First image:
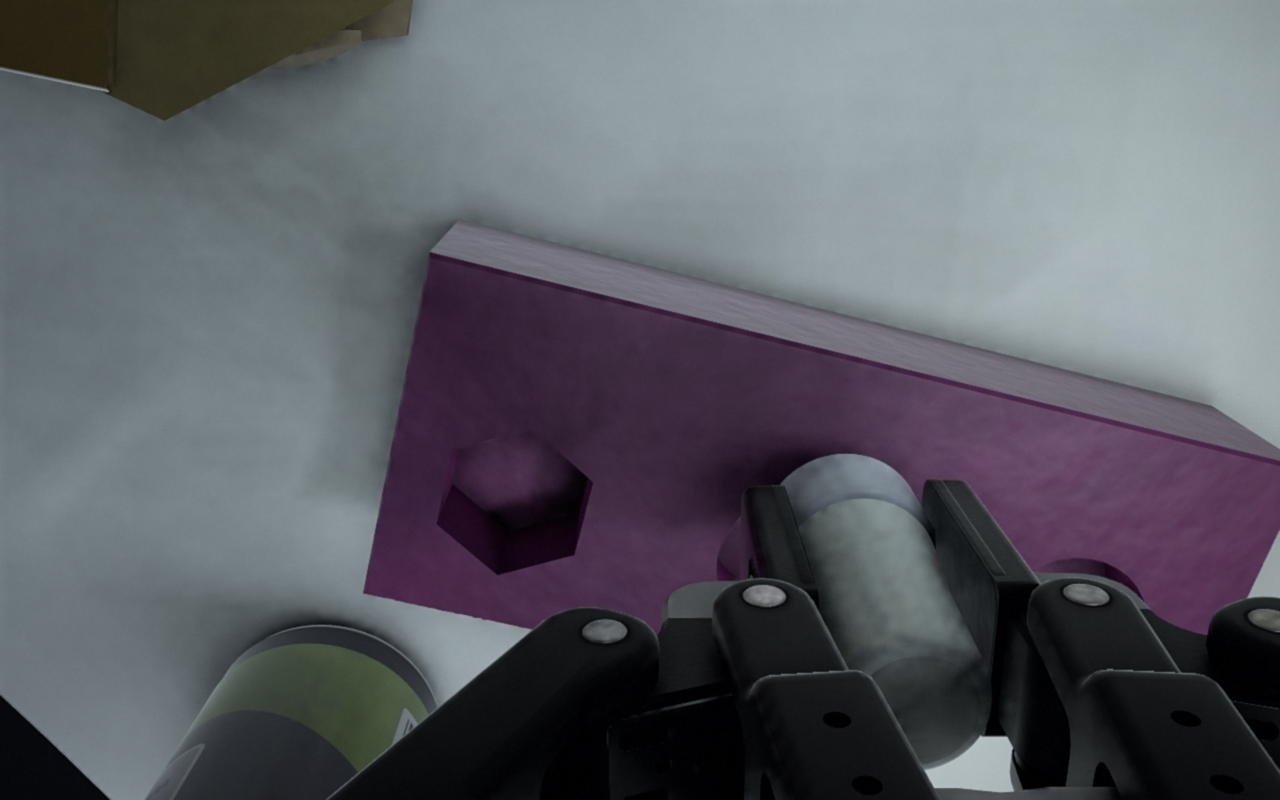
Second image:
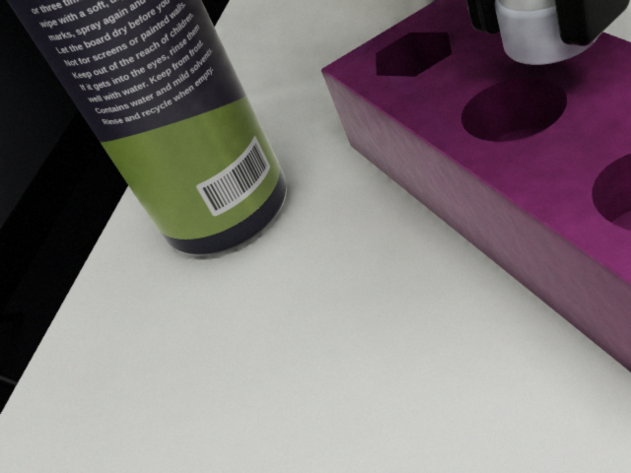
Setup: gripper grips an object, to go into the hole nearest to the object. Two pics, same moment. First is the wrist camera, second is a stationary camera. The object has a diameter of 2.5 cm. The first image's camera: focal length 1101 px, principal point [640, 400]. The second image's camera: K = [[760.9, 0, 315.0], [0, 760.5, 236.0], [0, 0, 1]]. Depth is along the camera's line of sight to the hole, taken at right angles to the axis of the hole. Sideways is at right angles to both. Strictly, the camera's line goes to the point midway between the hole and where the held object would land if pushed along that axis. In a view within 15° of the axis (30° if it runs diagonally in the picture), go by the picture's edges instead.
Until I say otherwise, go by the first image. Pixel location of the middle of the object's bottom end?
[840, 524]
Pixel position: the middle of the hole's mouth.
[796, 567]
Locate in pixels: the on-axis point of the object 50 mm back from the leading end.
[913, 705]
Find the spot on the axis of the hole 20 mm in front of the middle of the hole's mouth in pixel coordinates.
[814, 624]
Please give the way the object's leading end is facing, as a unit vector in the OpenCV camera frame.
[0.00, -0.32, 0.95]
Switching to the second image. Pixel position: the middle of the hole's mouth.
[512, 108]
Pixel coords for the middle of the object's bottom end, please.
[551, 38]
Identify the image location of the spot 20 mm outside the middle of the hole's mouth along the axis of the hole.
[499, 46]
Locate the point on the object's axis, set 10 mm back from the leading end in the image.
[545, 4]
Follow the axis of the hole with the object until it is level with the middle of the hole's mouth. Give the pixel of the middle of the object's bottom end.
[558, 81]
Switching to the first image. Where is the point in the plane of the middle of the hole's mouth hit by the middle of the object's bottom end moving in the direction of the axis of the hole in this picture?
[826, 490]
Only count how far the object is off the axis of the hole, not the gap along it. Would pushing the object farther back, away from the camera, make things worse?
No
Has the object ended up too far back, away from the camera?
No
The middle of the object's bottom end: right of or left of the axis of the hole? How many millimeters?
right, 9.4 mm
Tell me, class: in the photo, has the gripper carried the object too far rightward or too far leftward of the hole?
It has carried it too far rightward.
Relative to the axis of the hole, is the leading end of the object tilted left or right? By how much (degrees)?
right, 1°
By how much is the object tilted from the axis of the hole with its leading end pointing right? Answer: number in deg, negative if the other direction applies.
1
